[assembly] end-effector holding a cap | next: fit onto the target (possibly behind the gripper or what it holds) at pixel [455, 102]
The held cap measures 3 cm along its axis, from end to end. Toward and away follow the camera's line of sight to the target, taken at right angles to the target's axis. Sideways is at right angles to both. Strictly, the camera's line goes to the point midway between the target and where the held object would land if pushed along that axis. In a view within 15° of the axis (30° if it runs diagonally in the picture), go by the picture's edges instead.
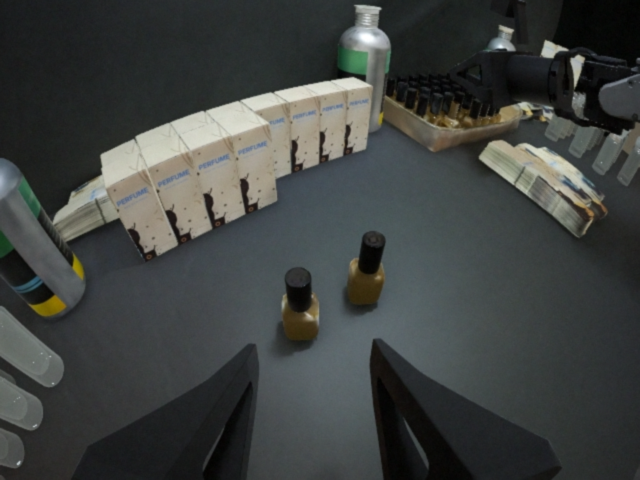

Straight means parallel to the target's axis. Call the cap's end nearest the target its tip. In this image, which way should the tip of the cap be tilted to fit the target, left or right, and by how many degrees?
Left, 7 degrees
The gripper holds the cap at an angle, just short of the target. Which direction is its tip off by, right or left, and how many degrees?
Right, 7 degrees
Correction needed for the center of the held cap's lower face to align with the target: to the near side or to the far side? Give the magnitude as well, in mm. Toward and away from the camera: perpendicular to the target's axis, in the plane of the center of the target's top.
Hard to tell from this view: somewhere between 5.0 mm to the near side and 15.0 mm to the far side. A closer look or another angle would help.
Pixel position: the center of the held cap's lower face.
(459, 84)
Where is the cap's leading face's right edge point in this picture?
(465, 85)
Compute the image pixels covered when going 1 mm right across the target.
0.7
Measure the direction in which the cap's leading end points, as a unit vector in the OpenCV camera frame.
[0.10, 0.70, 0.71]
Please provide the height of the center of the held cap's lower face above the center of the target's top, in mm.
29.4
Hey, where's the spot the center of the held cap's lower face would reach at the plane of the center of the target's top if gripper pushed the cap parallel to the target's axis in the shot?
(455, 102)
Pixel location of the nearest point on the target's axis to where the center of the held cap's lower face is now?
(460, 84)
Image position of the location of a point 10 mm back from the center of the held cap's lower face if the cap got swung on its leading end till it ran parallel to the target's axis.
(461, 77)
